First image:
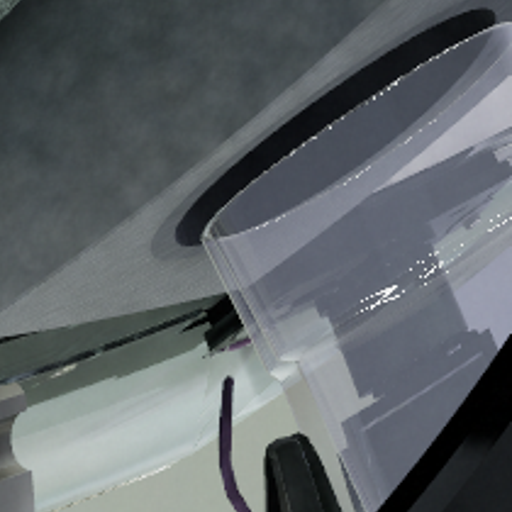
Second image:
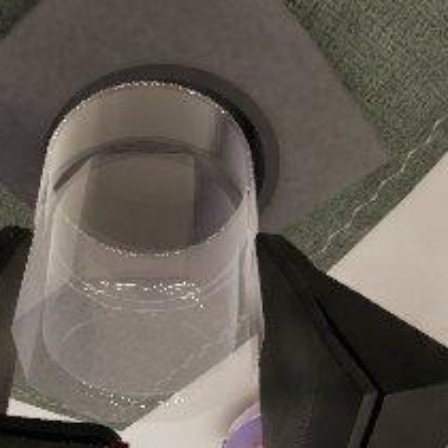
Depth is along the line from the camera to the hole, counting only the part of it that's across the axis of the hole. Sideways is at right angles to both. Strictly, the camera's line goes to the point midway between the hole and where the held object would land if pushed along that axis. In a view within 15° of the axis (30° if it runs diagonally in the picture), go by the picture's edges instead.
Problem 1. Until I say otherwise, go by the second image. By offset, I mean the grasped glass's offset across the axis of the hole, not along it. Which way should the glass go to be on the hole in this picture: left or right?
right
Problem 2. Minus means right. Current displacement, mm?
4.9 mm
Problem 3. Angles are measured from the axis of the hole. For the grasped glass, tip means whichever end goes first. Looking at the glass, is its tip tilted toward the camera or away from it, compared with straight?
away
